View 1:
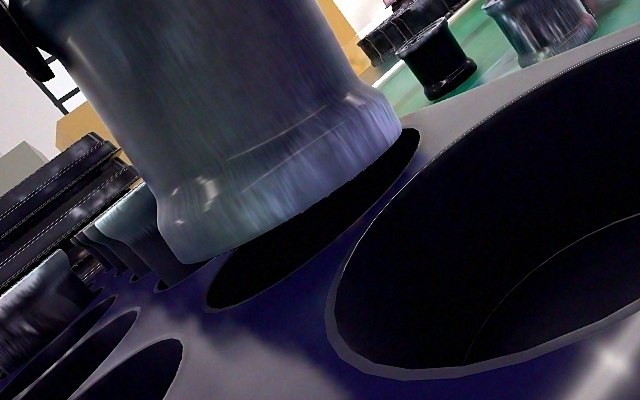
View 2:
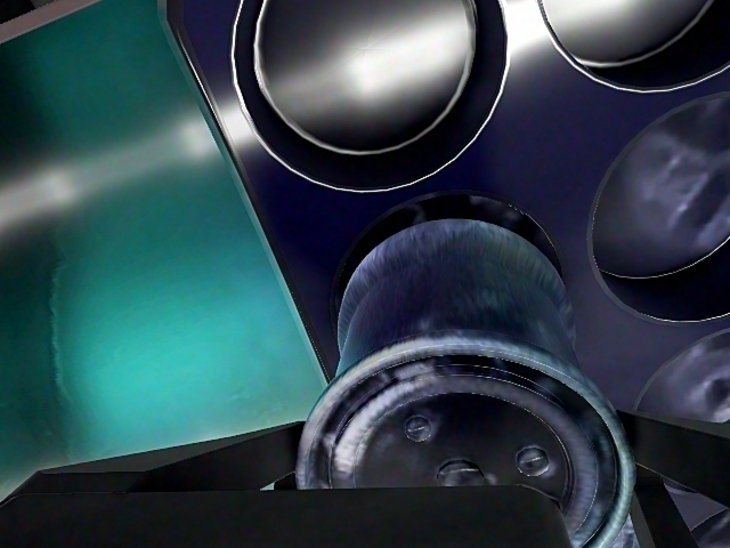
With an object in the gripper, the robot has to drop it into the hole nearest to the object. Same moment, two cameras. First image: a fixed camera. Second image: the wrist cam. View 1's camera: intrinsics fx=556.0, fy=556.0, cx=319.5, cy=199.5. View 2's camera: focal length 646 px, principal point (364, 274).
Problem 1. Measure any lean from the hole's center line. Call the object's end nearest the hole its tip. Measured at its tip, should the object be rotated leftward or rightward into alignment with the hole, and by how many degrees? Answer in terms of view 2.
Leftward, 8°
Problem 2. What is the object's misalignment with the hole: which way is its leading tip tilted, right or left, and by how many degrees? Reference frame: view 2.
Right, 8 degrees
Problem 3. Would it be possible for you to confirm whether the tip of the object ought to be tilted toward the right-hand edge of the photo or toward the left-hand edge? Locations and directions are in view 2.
It ought to be tilted toward the left-hand edge.
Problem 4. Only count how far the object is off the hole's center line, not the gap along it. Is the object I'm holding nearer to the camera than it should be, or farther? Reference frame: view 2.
It's farther than it should be.
